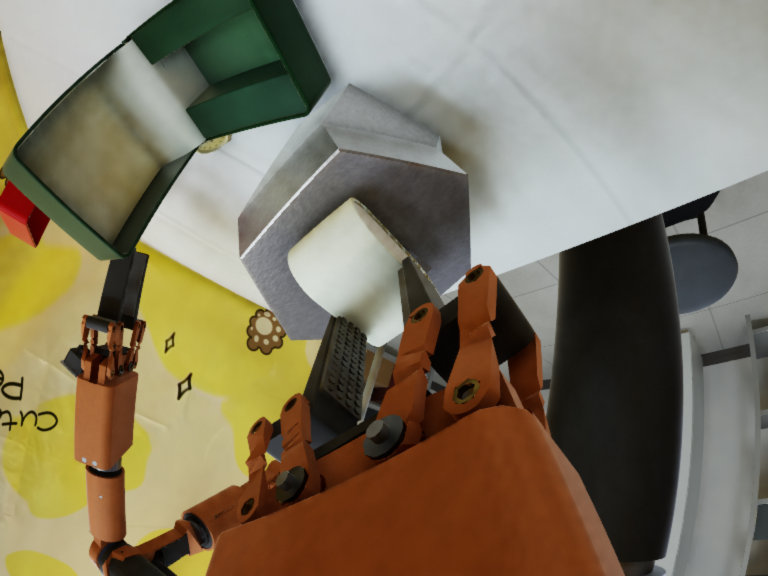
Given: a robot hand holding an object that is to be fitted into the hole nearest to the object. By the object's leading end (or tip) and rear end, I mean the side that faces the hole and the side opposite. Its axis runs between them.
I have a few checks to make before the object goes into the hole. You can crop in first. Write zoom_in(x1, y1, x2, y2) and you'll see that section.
zoom_in(220, 30, 510, 320)
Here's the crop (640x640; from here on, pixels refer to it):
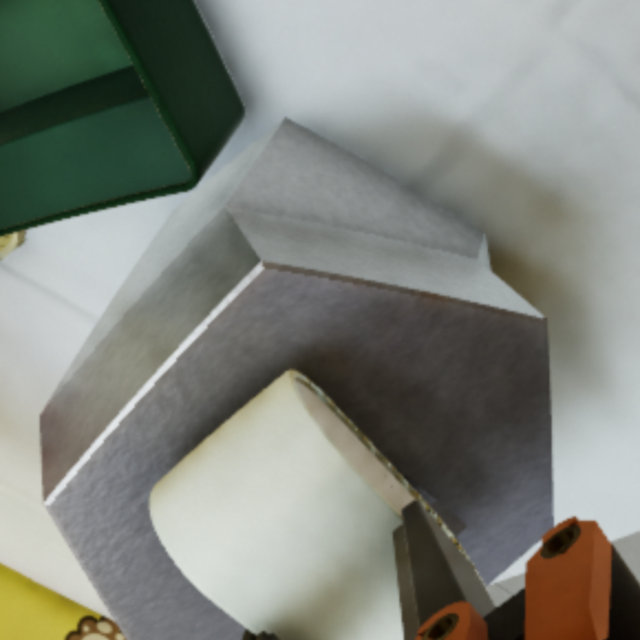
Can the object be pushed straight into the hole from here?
Not yet. Swing the object's rear end 5 degrees right and 10 degrees away from the camera, pivoting on its leading end. Twist it 5 degrees counterclockwise, as seen from its rear end. Move the object 2.6 mm right and 13.0 mm away from the camera. Then guide it straight in.
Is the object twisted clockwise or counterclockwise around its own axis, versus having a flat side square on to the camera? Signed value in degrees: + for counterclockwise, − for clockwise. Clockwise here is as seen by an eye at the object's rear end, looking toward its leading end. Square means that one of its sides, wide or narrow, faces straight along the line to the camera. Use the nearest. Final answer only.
26
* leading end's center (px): [315, 501]
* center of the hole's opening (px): [334, 517]
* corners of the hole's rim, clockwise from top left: [294, 386], [468, 526], [364, 617], [175, 508]
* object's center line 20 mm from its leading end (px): [328, 545]
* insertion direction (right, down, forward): [-0.33, -0.66, 0.68]
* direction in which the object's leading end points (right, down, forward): [-0.20, -0.58, 0.79]
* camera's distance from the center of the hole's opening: 22.0 cm
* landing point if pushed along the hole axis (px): [309, 489]
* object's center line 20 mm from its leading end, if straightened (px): [340, 552]
